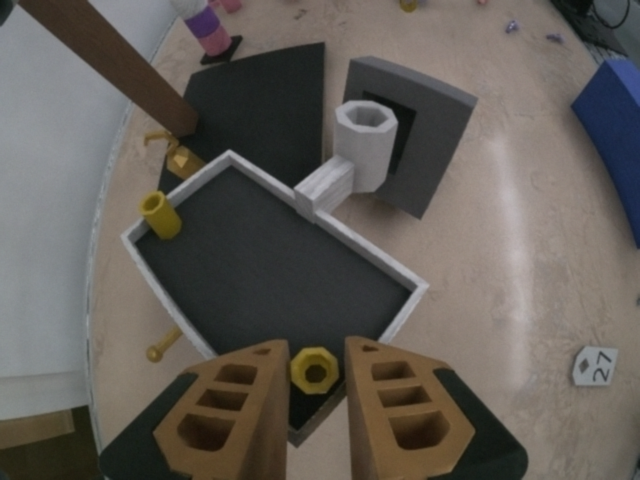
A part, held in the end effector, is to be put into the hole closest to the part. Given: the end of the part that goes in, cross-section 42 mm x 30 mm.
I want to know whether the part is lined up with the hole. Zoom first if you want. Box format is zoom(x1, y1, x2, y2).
zoom(150, 0, 480, 330)
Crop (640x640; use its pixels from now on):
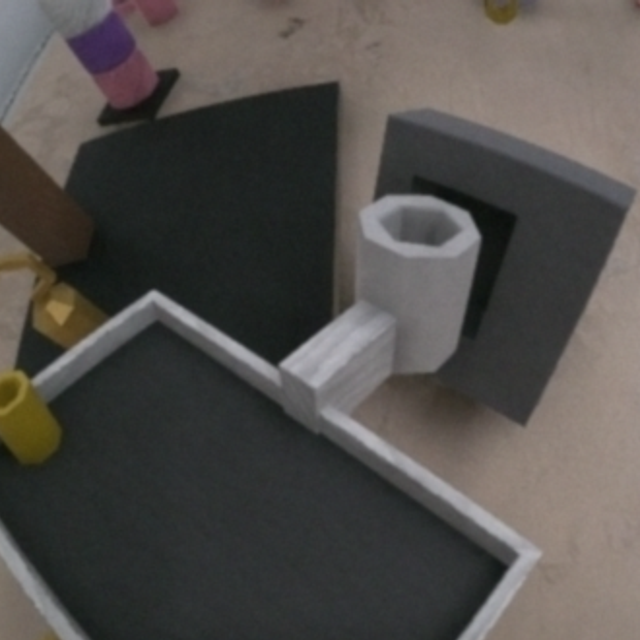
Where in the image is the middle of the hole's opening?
(446, 259)
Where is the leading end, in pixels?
(439, 262)
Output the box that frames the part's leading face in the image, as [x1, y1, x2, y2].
[411, 193, 473, 325]
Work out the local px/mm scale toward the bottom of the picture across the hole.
3.3
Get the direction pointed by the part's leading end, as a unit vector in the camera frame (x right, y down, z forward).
[0.65, -0.64, 0.40]
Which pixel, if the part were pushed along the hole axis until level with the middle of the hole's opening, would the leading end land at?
(446, 257)
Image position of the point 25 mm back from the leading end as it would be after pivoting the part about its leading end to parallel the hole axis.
(400, 292)
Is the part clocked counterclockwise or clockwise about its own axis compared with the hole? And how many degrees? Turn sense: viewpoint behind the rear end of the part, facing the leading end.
1° counterclockwise
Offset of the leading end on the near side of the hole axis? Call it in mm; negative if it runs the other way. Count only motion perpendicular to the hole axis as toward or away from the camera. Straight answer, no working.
+1
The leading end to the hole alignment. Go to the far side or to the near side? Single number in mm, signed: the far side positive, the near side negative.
+1
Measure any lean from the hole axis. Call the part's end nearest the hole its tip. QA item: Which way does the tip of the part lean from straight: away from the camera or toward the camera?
The tip leans 12° toward the camera.
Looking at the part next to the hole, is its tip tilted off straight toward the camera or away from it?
Its tip is tilted off toward the camera.
